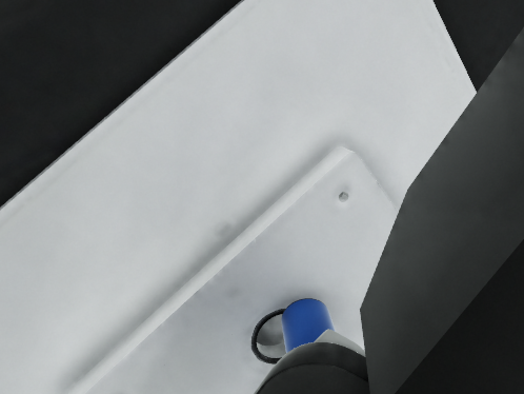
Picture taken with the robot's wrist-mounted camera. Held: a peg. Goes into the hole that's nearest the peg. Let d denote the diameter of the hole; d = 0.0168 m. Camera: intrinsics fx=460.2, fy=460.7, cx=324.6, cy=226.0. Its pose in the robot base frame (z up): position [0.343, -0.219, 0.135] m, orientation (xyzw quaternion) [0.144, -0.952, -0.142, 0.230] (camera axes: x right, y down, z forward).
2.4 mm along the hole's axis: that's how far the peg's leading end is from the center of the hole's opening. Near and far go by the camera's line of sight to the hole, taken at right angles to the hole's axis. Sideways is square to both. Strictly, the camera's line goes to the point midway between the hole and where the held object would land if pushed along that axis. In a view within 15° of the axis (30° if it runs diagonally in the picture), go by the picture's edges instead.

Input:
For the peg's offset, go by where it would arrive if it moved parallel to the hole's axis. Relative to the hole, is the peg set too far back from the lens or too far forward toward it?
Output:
Too far forward toward the lens, 2.9 mm.
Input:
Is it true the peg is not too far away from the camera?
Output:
Yes
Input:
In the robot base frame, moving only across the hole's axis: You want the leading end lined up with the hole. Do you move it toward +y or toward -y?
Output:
+y
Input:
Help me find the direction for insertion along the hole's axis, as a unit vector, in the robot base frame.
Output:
[0.00, 0.00, -1.00]
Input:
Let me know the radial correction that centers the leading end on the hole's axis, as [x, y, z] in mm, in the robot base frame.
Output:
[4.2, 8.9, 0.0]
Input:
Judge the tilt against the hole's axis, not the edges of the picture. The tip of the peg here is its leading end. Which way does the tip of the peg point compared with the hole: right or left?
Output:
Right
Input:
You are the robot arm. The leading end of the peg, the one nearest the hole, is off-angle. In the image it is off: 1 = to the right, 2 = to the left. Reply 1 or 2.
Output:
1
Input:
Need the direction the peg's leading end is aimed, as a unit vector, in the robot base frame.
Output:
[-0.17, -0.16, -0.97]
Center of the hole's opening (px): [282, 336]
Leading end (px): [305, 317]
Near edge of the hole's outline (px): [270, 318]
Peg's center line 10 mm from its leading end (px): [310, 338]
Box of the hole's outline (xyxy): [256, 313, 306, 359]
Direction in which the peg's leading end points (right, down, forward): [-0.19, -0.44, 0.88]
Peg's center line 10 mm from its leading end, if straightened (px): [317, 334]
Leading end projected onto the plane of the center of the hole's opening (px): [302, 313]
